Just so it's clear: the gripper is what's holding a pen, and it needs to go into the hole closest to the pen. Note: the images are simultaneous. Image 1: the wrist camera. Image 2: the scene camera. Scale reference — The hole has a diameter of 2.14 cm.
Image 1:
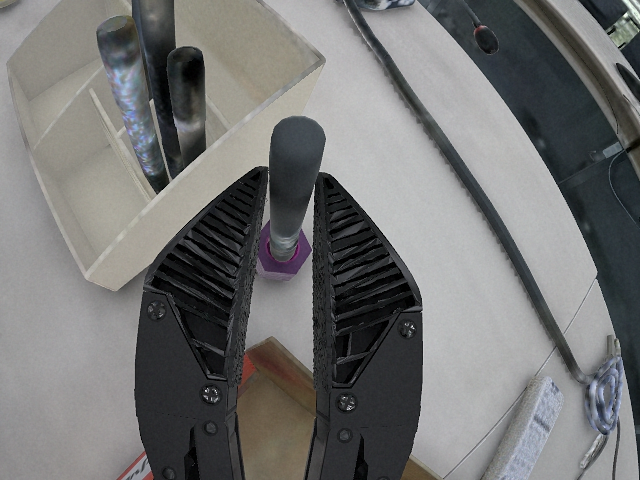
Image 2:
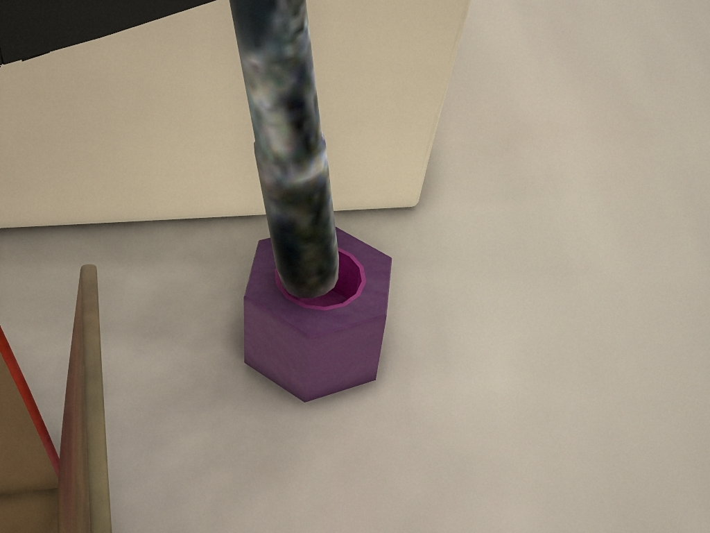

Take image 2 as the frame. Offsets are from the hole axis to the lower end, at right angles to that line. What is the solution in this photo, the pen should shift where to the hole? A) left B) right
B
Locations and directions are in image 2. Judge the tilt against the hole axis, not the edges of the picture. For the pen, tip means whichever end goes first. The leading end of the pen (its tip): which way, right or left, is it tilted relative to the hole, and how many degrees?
Right, 9.0°
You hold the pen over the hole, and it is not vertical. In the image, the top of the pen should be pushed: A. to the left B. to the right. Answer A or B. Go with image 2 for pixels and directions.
B
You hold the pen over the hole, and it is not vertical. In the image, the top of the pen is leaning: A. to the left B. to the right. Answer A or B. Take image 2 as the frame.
A
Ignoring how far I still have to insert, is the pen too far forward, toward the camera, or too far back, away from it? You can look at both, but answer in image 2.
It's too far forward.
